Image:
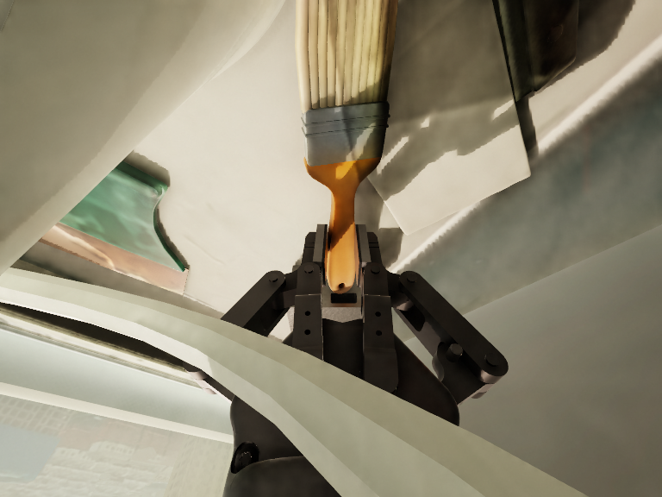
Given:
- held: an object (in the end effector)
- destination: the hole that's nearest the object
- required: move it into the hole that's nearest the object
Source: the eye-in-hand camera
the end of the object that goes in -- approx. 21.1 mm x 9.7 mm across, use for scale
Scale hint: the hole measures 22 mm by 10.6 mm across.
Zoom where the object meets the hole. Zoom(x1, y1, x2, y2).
zoom(270, 210, 400, 340)
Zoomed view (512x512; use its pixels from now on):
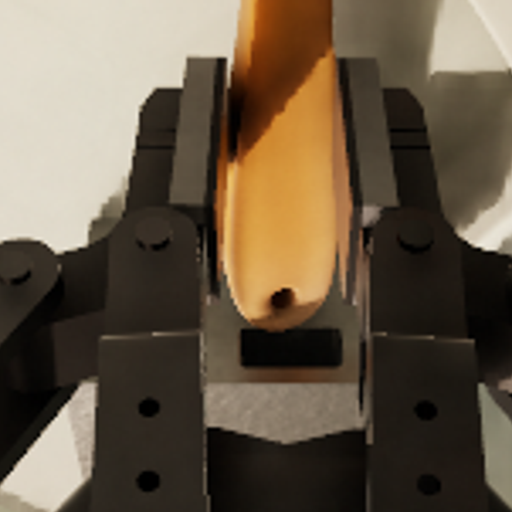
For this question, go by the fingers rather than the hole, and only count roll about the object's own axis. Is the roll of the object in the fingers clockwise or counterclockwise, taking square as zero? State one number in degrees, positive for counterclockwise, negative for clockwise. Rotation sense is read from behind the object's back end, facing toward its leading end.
+14.5
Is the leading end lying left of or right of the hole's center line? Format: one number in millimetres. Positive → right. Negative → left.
-2.4
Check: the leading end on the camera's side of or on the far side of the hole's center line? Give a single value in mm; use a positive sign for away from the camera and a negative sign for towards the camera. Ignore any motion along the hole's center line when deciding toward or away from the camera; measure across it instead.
+7.5
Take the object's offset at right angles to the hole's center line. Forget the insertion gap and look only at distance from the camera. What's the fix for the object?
Move it toward the camera.
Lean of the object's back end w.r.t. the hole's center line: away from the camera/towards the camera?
Towards
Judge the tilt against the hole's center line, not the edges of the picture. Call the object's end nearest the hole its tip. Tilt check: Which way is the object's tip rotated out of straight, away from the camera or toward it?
The tip is rotated 2.9° away from the camera.
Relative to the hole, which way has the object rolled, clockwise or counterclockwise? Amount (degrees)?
Counterclockwise, 13.9°
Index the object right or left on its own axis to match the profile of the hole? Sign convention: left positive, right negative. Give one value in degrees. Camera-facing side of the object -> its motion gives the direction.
+13.9
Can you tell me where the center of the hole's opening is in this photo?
(289, 347)
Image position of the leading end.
(279, 315)
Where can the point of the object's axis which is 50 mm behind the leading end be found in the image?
(280, 146)
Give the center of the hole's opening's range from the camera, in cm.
22.2 cm
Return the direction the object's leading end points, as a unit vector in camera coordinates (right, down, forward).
[0.02, 0.72, 0.69]
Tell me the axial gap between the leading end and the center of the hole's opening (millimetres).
1.1 mm
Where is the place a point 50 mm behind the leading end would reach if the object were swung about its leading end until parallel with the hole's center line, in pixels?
(280, 137)
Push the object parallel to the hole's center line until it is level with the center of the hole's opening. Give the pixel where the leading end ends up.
(279, 319)
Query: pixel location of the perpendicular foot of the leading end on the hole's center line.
(290, 344)
